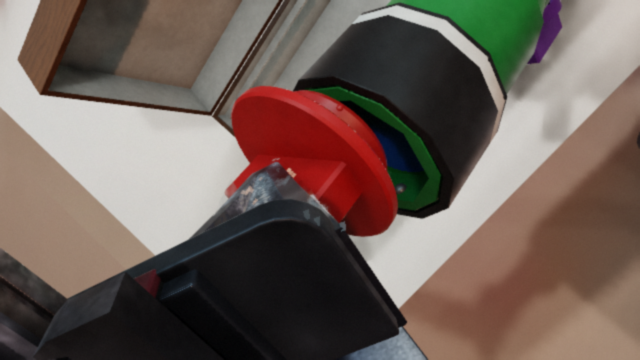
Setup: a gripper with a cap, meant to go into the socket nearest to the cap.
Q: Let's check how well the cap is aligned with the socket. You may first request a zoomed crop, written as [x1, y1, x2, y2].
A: [180, 0, 490, 310]
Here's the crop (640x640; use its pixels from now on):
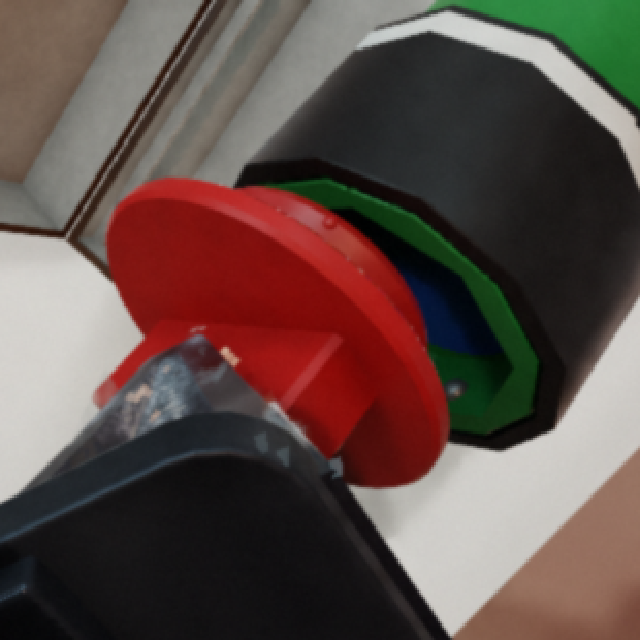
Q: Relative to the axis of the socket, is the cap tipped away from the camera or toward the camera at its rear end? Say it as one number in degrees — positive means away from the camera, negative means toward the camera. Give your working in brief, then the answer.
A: If it were straight, the cap would be seen about 62° from end-on
It's seen about 59° from end-on
Its rear end leans 62 - 59 = 3° toward the camera, so its leading end points away from the camera
=> -3
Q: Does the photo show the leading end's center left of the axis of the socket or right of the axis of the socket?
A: left
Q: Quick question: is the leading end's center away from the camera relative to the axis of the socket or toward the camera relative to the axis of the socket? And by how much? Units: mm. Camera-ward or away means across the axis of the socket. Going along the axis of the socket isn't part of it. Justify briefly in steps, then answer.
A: Leading end at [314, 292], socket at [378, 317]
Gap along the axis ≈ 5.0 mm
Pushed straight in, it lands at [332, 270]
Its miss has a component of 7.9 px toward the camera
Scale that way ≈ 3.24 px/mm
Offset = 7.9 / 3.24 = 2.4 mm
=> toward, 2.4 mm
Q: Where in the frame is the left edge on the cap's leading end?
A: [207, 204]
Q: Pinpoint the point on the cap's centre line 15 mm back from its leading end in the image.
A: [256, 361]
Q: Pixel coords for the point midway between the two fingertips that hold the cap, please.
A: [208, 385]
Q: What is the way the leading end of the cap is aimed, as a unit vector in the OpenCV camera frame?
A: [0.57, -0.70, 0.44]
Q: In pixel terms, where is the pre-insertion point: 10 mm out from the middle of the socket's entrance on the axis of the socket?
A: [342, 363]
